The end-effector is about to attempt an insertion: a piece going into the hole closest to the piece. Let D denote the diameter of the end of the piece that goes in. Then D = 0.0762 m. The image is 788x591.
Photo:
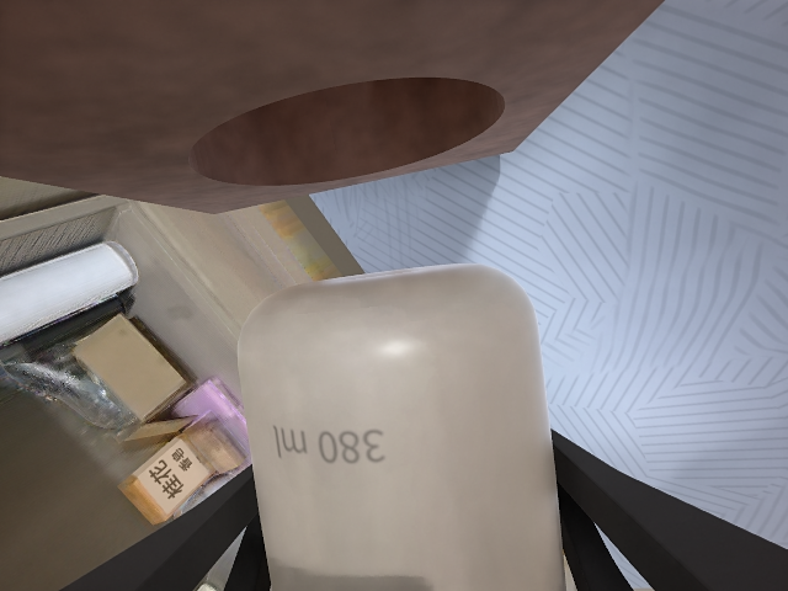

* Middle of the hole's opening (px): (351, 147)
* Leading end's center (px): (380, 274)
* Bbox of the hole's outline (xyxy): [188, 77, 505, 185]
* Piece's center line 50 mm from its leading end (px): (404, 456)
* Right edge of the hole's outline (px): (498, 119)
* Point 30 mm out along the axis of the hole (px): (373, 255)
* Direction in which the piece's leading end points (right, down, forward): [-0.13, -0.99, -0.09]
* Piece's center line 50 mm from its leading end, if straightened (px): (416, 453)
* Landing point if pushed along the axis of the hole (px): (353, 138)
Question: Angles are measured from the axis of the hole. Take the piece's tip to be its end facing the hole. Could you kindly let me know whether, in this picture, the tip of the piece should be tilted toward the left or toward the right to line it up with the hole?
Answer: The tip should be tilted toward the left.
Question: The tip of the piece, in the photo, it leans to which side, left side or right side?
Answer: right
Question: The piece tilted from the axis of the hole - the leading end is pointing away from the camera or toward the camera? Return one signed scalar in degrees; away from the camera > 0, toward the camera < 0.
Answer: 0
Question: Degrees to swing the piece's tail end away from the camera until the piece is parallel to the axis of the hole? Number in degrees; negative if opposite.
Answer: 0
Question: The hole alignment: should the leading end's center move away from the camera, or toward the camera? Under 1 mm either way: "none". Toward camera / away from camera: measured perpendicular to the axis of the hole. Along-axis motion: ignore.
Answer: Away
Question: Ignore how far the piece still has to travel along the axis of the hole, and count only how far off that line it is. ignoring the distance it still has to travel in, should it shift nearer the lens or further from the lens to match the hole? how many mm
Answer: further from the lens, 8 mm
